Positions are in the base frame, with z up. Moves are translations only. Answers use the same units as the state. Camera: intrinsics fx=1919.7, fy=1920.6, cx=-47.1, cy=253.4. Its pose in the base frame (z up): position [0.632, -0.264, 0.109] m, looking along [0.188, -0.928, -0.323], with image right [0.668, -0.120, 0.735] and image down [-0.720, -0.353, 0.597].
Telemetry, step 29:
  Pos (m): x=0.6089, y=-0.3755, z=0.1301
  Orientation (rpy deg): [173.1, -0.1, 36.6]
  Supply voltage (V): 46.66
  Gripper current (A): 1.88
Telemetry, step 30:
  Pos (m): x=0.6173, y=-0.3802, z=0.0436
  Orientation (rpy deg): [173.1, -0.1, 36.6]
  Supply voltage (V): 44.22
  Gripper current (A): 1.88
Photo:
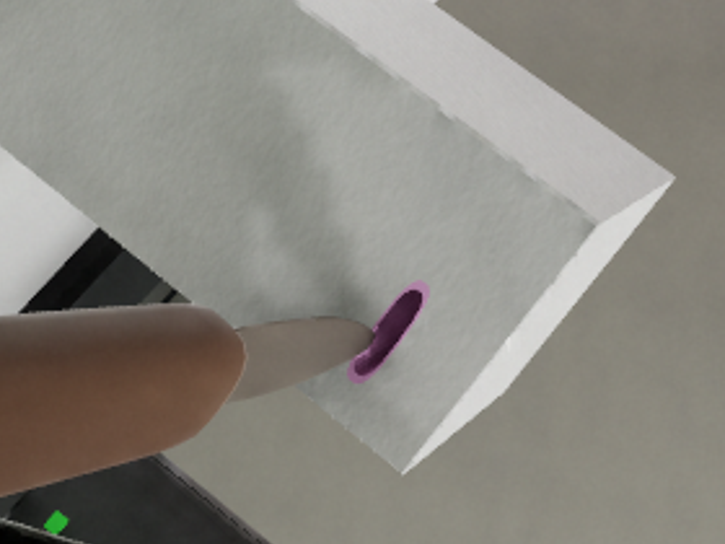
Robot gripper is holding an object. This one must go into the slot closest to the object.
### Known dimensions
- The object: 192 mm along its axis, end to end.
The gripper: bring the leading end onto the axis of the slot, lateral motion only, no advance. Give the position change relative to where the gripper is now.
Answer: x=0.0019, y=0.0014, z=0.0012
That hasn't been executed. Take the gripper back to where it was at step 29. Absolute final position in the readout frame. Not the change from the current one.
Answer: x=0.6089, y=-0.3755, z=0.1301
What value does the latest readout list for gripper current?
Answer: 1.88 A
